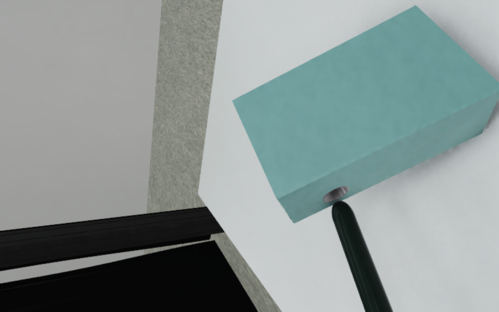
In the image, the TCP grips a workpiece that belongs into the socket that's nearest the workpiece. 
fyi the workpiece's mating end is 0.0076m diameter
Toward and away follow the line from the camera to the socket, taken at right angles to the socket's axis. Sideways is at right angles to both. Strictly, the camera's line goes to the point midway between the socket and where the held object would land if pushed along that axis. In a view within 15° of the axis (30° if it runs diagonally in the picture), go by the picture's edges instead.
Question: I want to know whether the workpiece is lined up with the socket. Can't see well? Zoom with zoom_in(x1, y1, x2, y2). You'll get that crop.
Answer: zoom_in(290, 180, 390, 280)
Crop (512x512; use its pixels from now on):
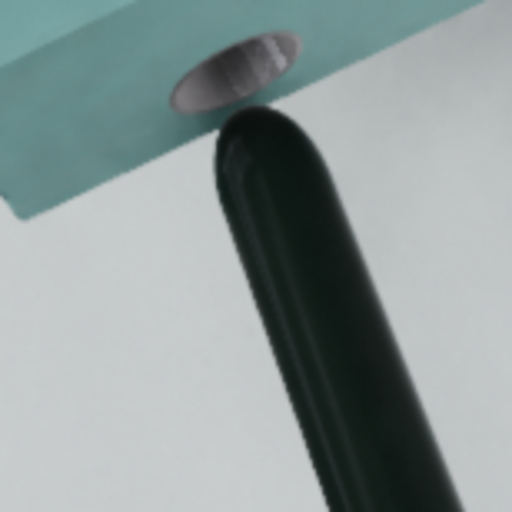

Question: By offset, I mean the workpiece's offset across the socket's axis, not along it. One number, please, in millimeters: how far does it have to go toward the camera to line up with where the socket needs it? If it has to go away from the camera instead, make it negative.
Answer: +5 mm

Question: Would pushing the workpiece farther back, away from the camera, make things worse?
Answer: Yes

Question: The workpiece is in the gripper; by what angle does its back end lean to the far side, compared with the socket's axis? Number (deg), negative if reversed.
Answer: -5

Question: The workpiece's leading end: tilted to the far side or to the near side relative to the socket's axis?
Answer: far side
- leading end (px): (245, 109)
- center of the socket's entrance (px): (236, 73)
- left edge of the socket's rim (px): (176, 104)
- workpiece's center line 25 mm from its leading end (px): (380, 467)
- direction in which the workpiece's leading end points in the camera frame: [-0.19, -0.79, 0.58]

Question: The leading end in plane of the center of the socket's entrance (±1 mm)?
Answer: yes
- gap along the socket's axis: 1 mm
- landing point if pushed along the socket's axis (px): (240, 101)
